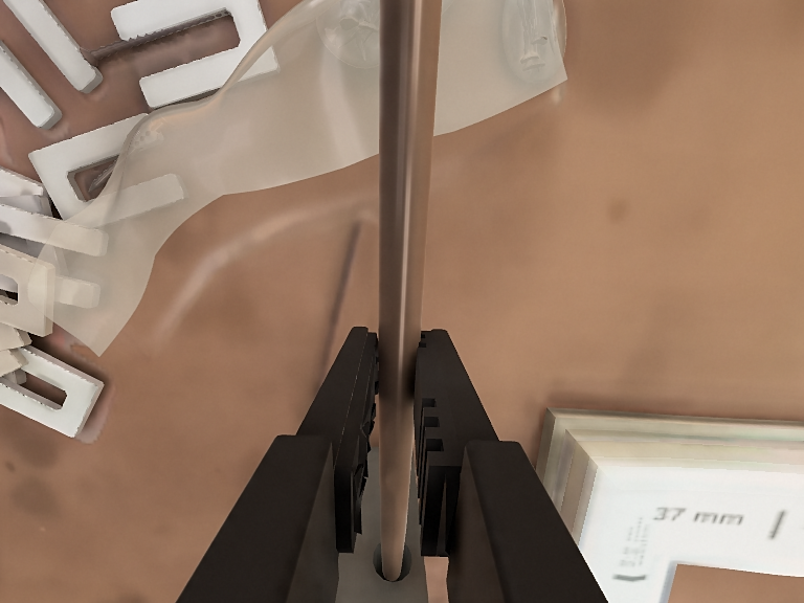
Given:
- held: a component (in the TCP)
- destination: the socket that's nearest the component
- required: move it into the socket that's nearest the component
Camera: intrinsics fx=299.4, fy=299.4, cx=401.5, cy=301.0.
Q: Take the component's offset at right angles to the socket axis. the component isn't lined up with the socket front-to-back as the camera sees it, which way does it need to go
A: back, away from the camera
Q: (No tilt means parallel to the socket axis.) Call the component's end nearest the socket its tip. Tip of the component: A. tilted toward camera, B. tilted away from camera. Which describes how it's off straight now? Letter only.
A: B
